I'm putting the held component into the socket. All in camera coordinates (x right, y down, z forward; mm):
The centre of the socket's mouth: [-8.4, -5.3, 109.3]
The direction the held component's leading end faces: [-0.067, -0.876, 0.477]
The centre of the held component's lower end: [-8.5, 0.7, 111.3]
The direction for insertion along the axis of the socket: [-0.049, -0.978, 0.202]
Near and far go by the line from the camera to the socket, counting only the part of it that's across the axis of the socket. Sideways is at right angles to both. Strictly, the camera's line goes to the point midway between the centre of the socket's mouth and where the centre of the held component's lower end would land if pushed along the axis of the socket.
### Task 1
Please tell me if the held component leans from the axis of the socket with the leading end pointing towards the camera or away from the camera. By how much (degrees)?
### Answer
16.9° away

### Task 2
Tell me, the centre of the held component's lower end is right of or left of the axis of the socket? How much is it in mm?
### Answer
0.2 mm left

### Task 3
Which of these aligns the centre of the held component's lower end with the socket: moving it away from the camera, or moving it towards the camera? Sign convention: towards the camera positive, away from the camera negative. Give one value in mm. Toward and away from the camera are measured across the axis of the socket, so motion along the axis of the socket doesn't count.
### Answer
3.2
